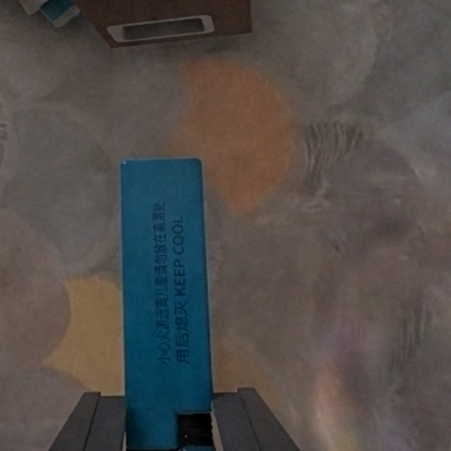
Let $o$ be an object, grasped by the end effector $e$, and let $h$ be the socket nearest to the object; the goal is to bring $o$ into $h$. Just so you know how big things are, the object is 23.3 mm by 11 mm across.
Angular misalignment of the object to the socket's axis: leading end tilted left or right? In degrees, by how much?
1° right
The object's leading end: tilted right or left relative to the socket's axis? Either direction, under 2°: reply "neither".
neither
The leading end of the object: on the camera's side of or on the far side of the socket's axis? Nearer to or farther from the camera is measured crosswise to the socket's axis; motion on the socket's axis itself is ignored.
Far side
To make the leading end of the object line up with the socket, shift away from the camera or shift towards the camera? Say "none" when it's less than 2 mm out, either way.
Towards
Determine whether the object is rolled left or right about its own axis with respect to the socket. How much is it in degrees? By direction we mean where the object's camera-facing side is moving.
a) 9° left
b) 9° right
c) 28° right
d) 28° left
b
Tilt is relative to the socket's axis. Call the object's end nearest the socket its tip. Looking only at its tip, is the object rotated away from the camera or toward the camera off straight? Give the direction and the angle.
Toward the camera, 5°
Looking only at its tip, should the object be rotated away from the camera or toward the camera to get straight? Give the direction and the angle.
Away from the camera, 5°
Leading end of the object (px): (160, 159)
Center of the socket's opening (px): (161, 29)
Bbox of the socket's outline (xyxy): [114, 17, 205, 40]
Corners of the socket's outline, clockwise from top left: (114, 27), (201, 17), (205, 31), (124, 40)
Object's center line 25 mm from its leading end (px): (163, 249)
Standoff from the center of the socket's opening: 35.6 mm
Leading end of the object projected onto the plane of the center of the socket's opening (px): (153, 42)
